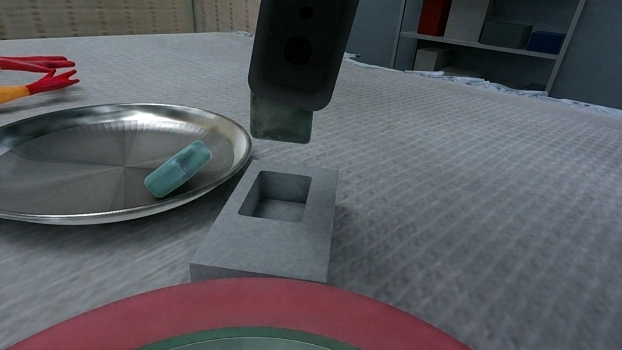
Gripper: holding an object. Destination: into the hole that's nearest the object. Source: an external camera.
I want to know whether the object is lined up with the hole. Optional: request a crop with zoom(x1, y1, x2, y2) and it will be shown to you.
zoom(50, 50, 350, 350)
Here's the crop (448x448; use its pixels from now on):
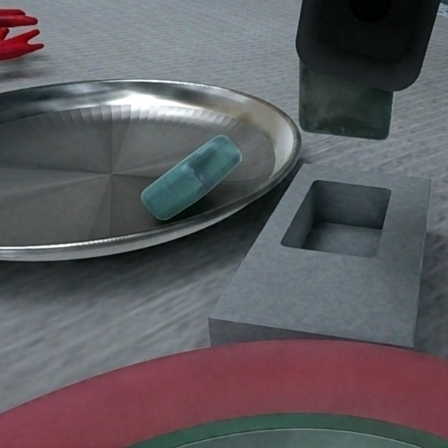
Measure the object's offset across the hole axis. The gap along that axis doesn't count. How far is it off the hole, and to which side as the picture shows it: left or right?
1 mm to the right
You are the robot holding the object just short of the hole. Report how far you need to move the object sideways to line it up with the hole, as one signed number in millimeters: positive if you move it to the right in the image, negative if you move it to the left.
-1 mm
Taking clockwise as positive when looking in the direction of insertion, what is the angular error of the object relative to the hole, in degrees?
-4°
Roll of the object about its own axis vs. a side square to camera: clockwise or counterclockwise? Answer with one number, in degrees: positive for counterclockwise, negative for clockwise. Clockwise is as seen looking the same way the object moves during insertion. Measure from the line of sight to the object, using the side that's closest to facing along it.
-5
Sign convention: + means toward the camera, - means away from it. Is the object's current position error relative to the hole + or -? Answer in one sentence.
The error is +.
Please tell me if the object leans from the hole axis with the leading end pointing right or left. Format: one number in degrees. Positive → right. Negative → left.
-1
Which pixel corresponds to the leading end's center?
(351, 115)
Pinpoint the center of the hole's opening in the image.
(341, 214)
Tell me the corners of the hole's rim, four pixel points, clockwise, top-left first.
(314, 179), (392, 188), (375, 258), (278, 245)
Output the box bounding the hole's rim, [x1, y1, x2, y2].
[278, 179, 392, 258]
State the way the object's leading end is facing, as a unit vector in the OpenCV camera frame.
[-0.09, 0.88, 0.47]
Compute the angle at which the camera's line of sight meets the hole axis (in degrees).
59 degrees
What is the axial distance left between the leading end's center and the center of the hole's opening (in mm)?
34 mm
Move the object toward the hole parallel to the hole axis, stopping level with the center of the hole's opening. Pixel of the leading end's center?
(345, 240)
